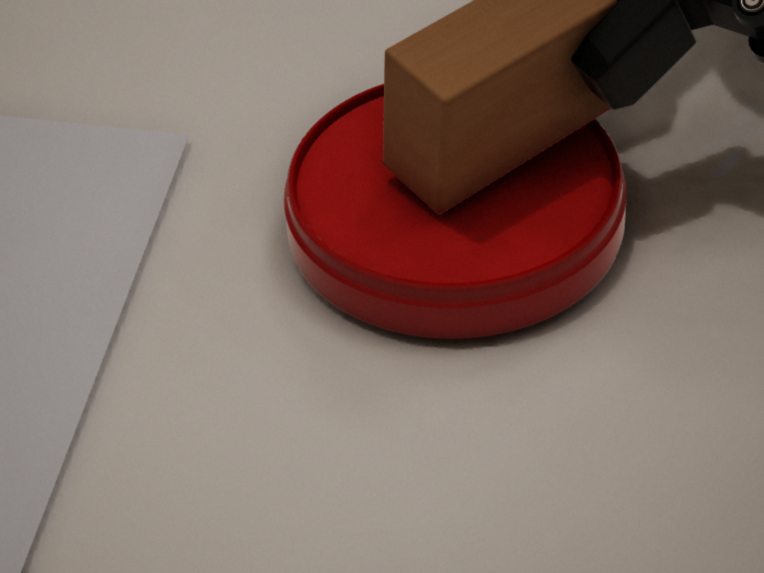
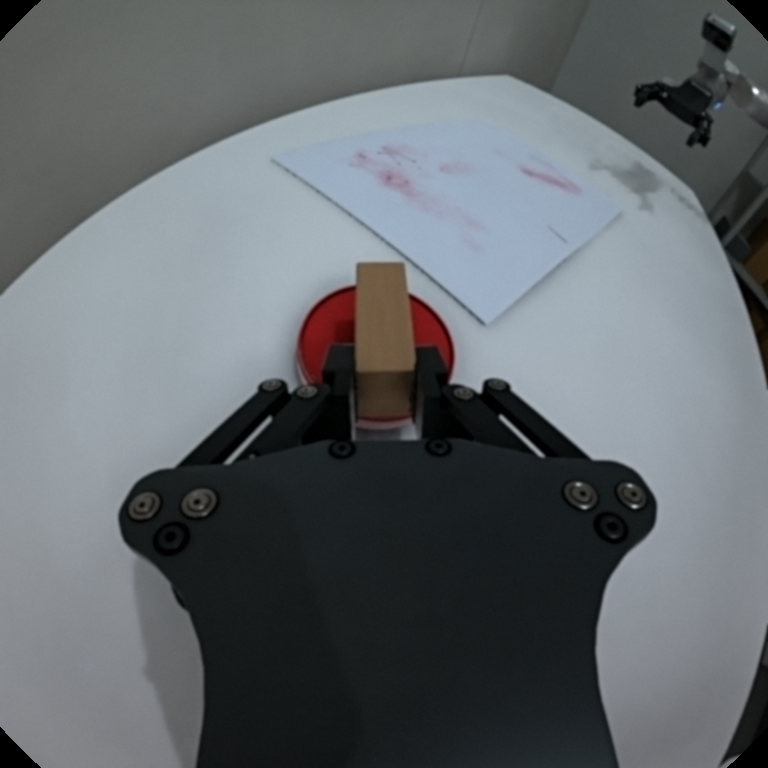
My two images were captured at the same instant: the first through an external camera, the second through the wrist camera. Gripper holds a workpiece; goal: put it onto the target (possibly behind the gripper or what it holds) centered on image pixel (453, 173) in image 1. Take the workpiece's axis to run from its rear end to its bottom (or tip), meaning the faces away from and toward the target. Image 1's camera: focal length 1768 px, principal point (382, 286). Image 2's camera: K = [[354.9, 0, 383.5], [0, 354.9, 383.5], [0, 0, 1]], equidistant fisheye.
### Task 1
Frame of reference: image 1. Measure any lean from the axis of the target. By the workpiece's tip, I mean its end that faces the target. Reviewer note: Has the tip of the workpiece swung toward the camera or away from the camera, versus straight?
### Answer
The tip has swung 7° away from the camera.

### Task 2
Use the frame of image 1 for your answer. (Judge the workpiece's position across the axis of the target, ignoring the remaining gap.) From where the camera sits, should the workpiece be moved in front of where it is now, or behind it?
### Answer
in front

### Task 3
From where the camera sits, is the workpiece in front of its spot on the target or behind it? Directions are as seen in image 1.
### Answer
behind

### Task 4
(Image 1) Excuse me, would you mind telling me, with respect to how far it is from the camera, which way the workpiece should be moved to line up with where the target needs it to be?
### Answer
Nearer the camera

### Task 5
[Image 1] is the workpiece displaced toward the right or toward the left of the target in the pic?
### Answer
toward the right

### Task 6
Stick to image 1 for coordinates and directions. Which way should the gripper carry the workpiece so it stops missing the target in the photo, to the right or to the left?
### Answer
It should carry it to the left.

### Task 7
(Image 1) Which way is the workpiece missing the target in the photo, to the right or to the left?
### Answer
It's missing it to the right.

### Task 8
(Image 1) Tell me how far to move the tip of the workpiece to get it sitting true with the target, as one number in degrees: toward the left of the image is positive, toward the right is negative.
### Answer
-4°

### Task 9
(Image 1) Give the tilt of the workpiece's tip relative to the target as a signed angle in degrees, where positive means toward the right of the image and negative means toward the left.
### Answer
-4°

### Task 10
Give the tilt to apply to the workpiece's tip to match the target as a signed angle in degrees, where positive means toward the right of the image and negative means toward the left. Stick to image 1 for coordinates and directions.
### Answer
+4°
